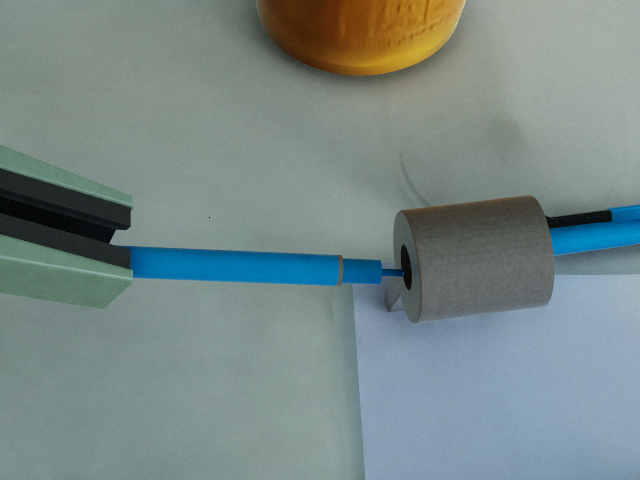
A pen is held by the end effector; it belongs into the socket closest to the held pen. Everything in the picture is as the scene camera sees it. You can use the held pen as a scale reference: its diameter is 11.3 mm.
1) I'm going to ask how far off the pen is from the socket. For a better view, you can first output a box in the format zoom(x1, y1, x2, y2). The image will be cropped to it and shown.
zoom(290, 190, 430, 330)
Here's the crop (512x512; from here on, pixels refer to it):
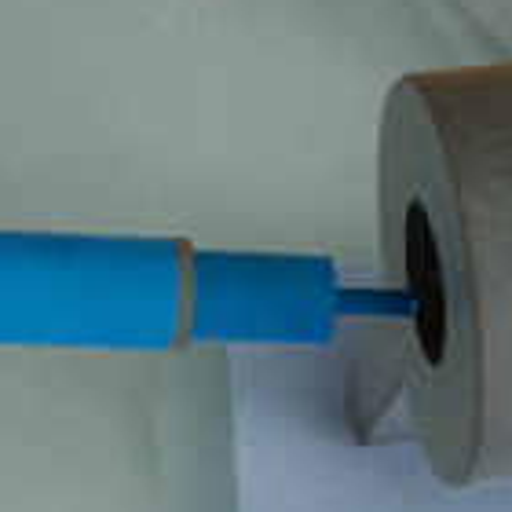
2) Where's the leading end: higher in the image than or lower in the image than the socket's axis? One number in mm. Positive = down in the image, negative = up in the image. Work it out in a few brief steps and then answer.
Leading end at (419, 304), socket at (424, 282)
Gap along the axis ≈ 0.8 mm
Pushed straight in, it lands at (427, 303)
Its miss has a component of 21.2 px down in the image
Scale that way ≈ 10.26 px/mm
Offset = 21.2 / 10.26 = 2.1 mm
Answer: 2.1
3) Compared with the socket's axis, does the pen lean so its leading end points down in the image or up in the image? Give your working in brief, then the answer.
Leading end at (419, 304)
30 mm back along its center line: (115, 292)
If it were straight, that would be at (116, 342)
The difference has a component of 50.6 px up in the image
At about 10.36 px/mm, that's 50.6 / 10.36 = 4.9 mm
Its rear end leans asin(4.9 / 30) = 9° that way, so its leading end points down in the image
Answer: down
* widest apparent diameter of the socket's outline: 170 px
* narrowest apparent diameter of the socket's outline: 35 px
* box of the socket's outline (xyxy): [404, 198, 445, 366]
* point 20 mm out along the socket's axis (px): (224, 307)
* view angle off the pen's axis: 77°
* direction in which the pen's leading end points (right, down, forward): [0.99, 0.04, 0.16]
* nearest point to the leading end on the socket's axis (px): (416, 283)
